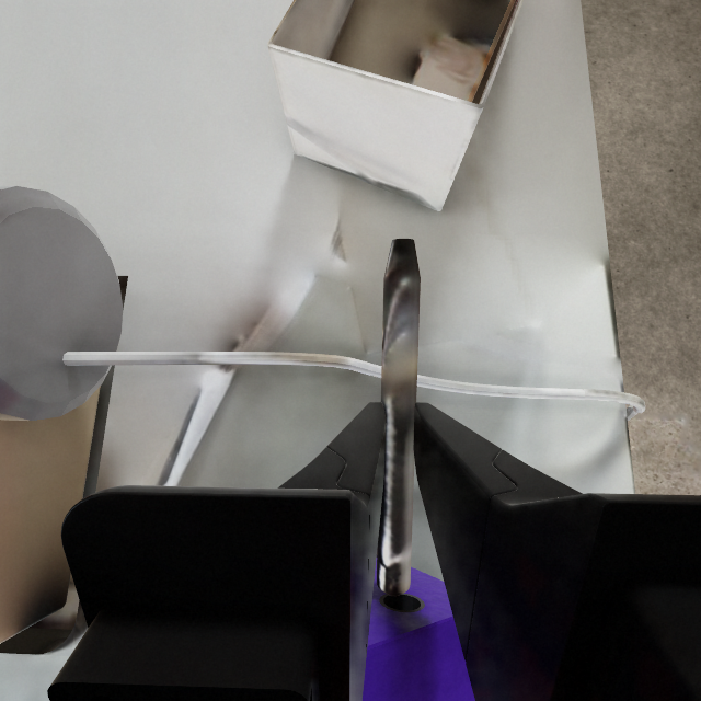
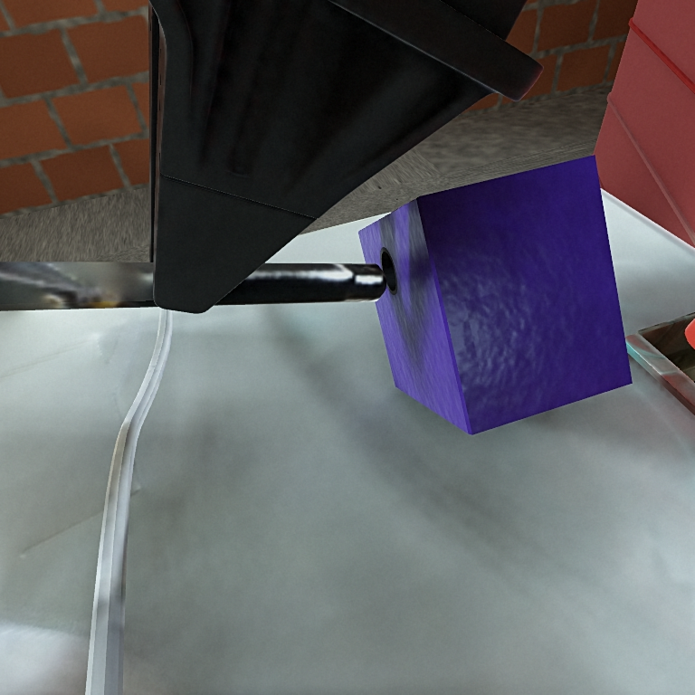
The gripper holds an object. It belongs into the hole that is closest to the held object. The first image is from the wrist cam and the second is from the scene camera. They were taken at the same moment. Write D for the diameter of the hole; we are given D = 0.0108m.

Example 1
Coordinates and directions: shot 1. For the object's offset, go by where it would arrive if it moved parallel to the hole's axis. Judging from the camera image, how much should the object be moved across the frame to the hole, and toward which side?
2.6 mm toward the right
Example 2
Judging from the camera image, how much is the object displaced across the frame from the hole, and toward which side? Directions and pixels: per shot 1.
2.6 mm toward the left
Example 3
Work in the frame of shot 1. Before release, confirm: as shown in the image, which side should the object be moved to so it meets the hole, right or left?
Right
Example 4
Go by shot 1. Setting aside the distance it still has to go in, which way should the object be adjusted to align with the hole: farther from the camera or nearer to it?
Nearer
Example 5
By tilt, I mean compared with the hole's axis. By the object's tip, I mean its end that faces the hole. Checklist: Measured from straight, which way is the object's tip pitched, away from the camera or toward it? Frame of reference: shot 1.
The tip is pitched 17° away from the camera.
